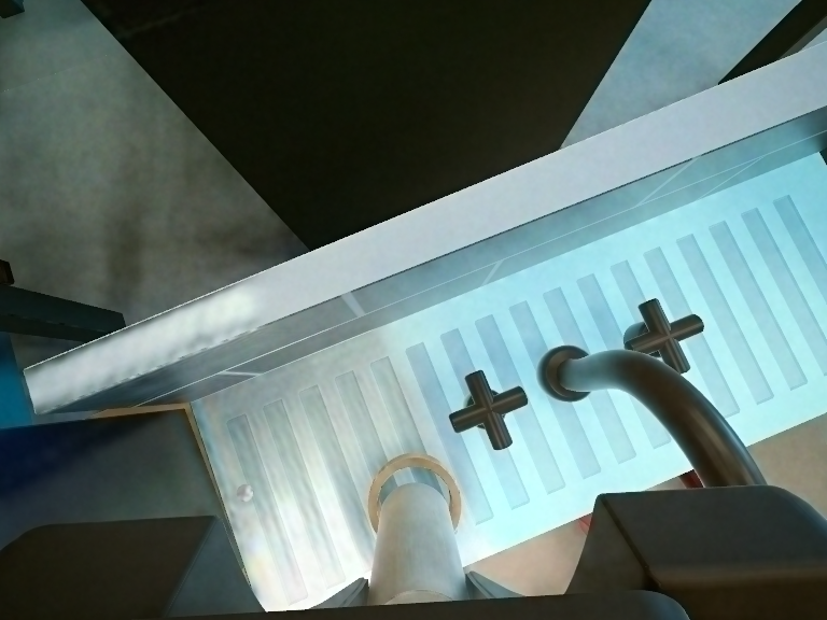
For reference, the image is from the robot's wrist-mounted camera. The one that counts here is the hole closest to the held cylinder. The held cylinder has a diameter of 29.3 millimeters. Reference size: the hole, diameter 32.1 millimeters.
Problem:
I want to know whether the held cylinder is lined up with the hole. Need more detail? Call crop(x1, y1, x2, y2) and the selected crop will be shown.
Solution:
crop(280, 390, 500, 610)
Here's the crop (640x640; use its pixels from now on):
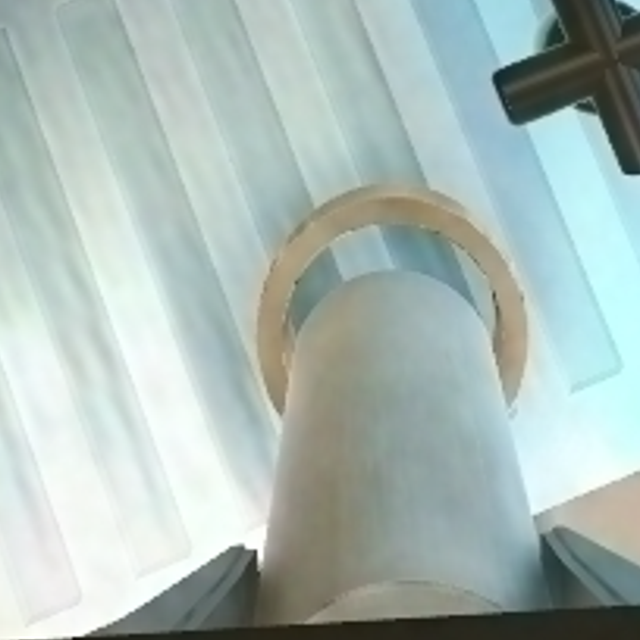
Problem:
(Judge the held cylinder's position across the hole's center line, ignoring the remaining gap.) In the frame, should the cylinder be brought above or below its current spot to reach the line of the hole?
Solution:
Above
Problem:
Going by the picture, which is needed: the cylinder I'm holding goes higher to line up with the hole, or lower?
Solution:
higher
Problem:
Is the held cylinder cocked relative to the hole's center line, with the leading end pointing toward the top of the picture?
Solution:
yes
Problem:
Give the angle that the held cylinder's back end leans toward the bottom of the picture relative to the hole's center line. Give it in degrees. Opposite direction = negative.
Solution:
5.9
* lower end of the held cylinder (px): (393, 370)
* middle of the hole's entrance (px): (392, 336)
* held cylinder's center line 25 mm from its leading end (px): (396, 443)
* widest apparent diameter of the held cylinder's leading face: 206 px
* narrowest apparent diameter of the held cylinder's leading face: 202 px
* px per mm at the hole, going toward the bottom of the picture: 7.0
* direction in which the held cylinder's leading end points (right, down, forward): [-0.01, 0.05, 1.00]
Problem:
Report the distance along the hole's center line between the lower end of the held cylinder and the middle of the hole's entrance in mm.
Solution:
Hard to tell from nearly end-on: probably 2 to 26 mm. A side view would help.
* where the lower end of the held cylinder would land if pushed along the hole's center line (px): (392, 361)
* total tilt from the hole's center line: 5.9°
